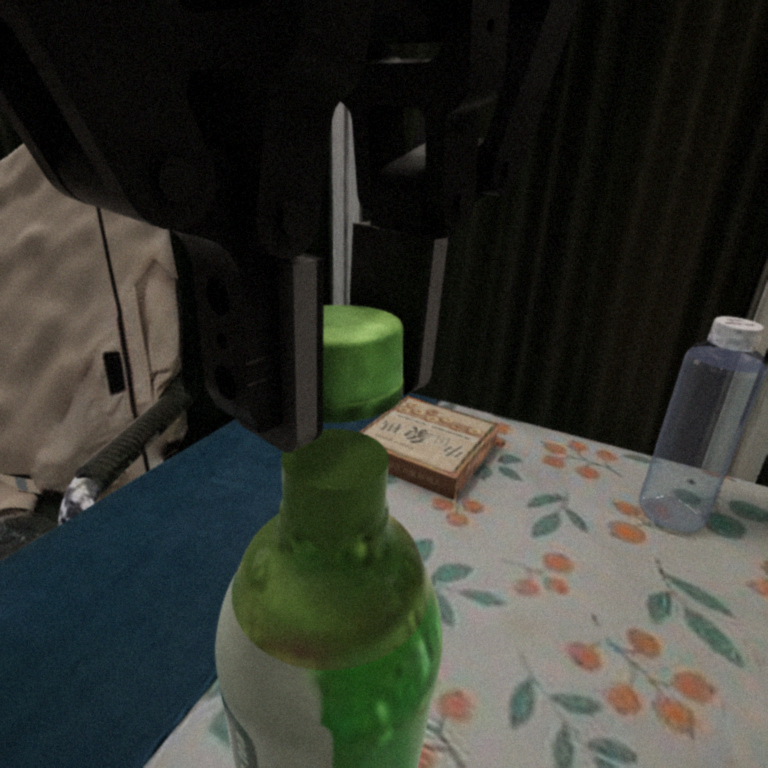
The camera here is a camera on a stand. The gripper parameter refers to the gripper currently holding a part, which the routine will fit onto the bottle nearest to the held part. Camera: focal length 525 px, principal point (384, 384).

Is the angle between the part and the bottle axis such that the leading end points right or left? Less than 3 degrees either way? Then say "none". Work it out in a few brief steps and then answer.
Leading end at (336, 392)
10 mm back along its center line: (334, 351)
If it were straight, that would be at (336, 351)
The difference has a component of 1.9 px left
At about 4.59 px/mm, that's 1.9 / 4.59 = 0.4 mm
Its upper end leans asin(0.4 / 10) = 2° that way, so its leading end points right
Final answer: none
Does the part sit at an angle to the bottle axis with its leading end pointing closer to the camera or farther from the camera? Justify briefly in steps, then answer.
Leading end at (336, 392)
10 mm back along its center line: (334, 351)
If it were straight, that would be at (336, 351)
The difference has a component of 0.8 px farther from the camera
At about 1.72 px/mm, that's 0.8 / 1.72 = 0.5 mm
Its upper end leans asin(0.5 / 10) = 3° that way, so its leading end points closer to the camera
Final answer: Closer
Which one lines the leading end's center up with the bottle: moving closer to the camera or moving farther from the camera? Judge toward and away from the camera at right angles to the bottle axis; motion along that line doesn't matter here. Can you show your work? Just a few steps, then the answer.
Leading end at (336, 392), bottle at (335, 456)
Gap along the axis ≈ 15.7 mm
Pushed straight on, it lands at (335, 451)
Its miss has a component of 4.6 px farther from the camera
Scale that way ≈ 2.32 px/mm
Offset = 4.6 / 2.32 = 2.0 mm
Final answer: Closer
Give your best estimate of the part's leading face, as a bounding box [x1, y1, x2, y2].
[267, 368, 403, 423]
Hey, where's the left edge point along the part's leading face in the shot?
(268, 394)
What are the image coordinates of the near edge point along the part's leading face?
(335, 423)
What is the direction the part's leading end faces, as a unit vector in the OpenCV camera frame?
[-0.01, 0.92, 0.39]
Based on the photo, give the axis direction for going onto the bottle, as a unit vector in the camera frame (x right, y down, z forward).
[-0.05, 0.90, 0.43]
